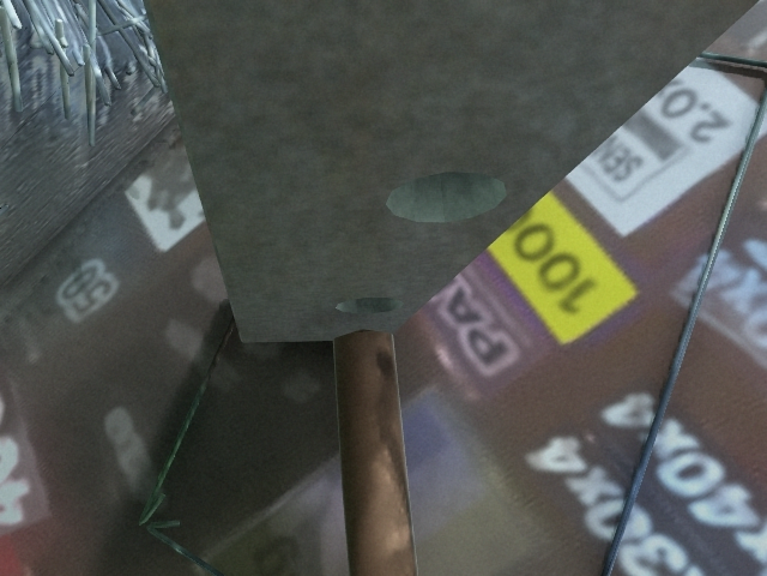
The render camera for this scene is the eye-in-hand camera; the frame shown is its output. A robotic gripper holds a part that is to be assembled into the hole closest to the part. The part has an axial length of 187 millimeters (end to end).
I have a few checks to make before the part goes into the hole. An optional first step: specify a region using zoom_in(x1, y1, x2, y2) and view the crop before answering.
zoom_in(210, 226, 560, 576)
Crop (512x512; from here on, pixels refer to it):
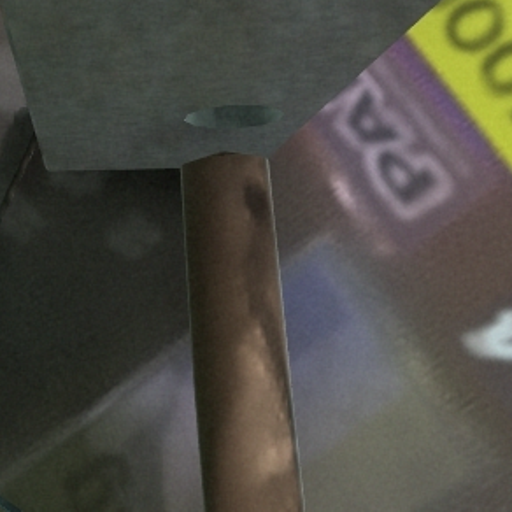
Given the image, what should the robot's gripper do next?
Shift the part 2 mm to the right and 2 mm toward the viewer. Then slide it straight in.
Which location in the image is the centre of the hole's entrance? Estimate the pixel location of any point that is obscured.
[234, 117]
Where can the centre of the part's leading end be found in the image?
[225, 150]
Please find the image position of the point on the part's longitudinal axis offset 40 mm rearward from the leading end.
[241, 418]
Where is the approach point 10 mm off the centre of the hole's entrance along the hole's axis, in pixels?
[237, 179]
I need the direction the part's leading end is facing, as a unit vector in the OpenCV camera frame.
[-0.07, -0.96, 0.27]
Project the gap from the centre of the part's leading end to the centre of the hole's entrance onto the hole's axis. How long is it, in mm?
5 mm
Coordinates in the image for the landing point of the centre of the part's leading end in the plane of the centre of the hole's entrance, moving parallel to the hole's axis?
[224, 121]
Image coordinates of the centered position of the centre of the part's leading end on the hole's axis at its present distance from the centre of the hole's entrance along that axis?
[236, 147]
